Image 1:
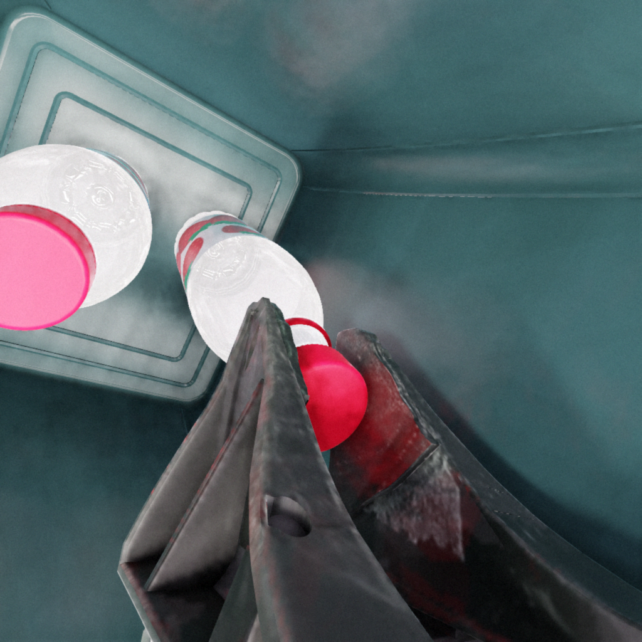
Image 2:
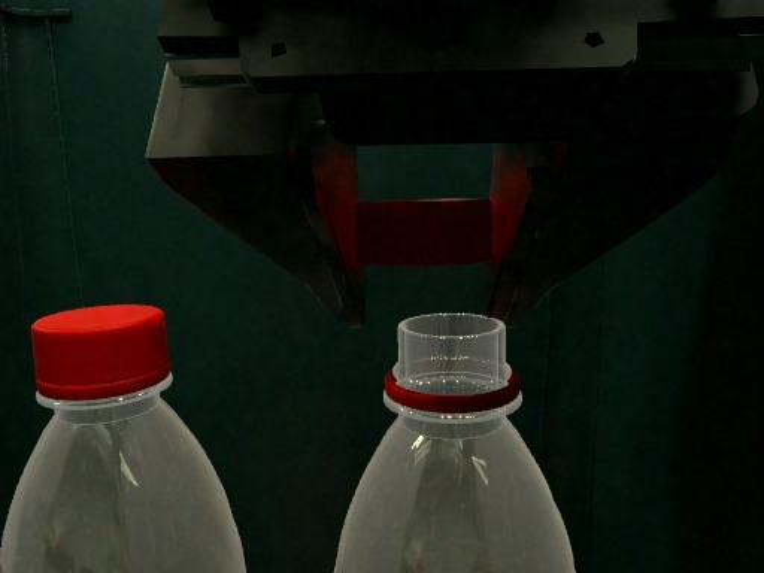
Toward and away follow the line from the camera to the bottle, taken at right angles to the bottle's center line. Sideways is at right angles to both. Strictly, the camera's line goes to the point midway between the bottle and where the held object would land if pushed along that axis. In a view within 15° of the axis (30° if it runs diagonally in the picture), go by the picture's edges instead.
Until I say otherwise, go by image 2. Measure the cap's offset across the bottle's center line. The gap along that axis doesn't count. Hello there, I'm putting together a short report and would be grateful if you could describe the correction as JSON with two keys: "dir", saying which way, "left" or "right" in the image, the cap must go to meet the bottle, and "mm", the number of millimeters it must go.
{"dir": "right", "mm": 6}
